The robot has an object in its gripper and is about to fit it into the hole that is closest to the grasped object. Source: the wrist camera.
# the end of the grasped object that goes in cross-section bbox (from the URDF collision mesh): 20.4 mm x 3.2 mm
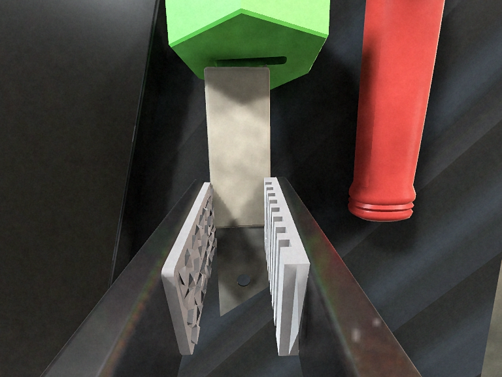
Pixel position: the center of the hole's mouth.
(249, 62)
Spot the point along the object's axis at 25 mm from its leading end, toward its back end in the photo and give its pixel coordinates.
(238, 148)
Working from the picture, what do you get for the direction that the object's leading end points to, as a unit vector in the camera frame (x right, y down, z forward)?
[0.00, -0.99, -0.17]
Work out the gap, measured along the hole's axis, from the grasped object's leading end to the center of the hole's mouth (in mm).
2
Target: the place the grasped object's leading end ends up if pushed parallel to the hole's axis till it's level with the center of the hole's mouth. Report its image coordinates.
(237, 57)
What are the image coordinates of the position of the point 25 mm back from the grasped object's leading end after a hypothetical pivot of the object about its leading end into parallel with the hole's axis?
(240, 148)
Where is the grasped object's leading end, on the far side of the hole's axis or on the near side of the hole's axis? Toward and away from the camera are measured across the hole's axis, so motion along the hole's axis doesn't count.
near side
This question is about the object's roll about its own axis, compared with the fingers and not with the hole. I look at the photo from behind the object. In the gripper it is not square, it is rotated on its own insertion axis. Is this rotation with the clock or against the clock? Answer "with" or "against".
with
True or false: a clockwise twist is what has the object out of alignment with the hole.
True
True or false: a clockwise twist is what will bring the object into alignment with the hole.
False
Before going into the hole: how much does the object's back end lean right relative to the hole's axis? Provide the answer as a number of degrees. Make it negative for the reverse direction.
-1
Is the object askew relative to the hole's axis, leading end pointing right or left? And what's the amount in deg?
1 deg right
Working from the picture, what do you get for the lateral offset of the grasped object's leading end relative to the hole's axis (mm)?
5
